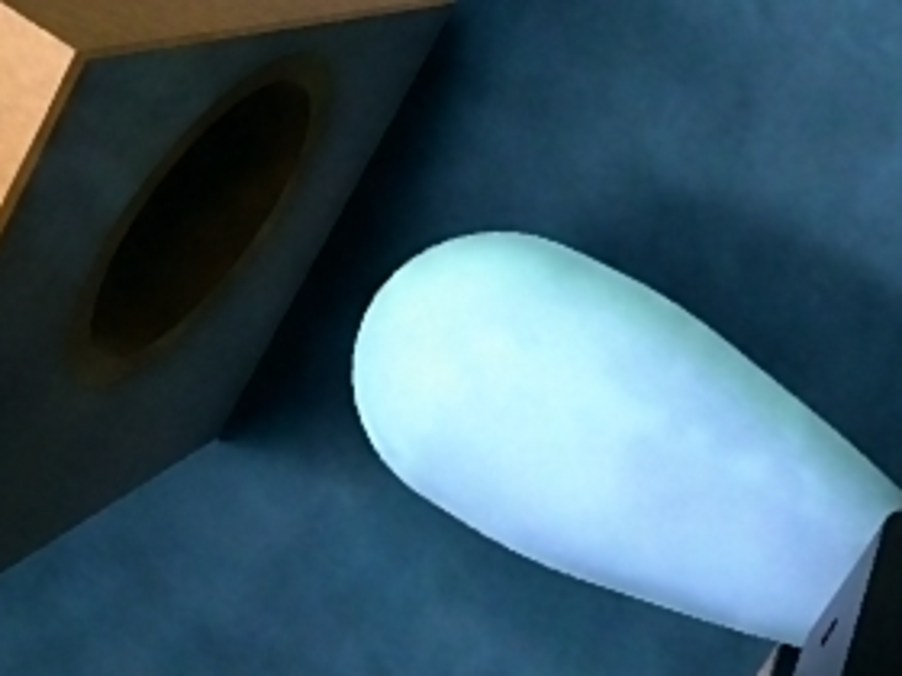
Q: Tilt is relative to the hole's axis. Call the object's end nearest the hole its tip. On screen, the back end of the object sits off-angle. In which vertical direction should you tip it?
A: Down
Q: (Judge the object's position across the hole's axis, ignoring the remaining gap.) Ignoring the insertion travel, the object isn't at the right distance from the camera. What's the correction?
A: Bring it closer to the camera.
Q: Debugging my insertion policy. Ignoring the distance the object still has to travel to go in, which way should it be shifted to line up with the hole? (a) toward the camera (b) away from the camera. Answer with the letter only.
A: a
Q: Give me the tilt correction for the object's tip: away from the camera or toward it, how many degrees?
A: Away from the camera, 6°
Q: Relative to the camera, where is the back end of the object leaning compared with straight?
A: Away from the camera
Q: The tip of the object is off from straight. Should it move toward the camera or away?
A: away
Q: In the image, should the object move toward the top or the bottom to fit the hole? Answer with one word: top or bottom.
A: bottom
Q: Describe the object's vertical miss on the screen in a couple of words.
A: Too far up
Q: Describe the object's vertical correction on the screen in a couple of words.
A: Move it down
